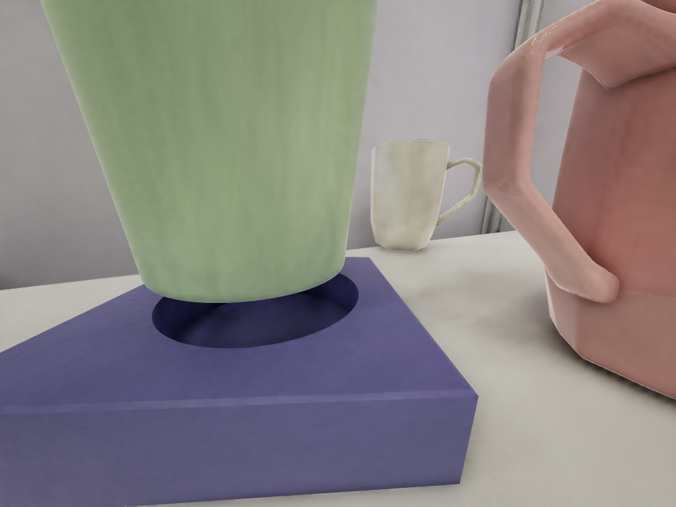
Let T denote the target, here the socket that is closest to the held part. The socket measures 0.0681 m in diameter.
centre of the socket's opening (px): [268, 289]
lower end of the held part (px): [257, 266]
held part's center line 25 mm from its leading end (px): [252, 193]
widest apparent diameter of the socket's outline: 207 px
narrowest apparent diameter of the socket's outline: 81 px
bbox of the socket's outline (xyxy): [152, 263, 358, 348]
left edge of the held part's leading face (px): [153, 274]
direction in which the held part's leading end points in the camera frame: [-0.02, 0.97, 0.24]
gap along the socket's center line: 10 mm
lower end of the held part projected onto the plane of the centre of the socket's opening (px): [258, 292]

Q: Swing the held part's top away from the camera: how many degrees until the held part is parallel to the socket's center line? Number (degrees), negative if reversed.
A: 0

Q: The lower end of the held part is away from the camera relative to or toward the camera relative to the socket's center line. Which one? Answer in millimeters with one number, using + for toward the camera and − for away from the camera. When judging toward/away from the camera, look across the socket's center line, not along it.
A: 2

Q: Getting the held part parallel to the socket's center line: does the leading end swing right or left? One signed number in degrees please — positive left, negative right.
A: 0

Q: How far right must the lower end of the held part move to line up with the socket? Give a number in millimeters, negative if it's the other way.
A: 3

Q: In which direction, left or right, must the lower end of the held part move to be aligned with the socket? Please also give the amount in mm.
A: right, 3 mm
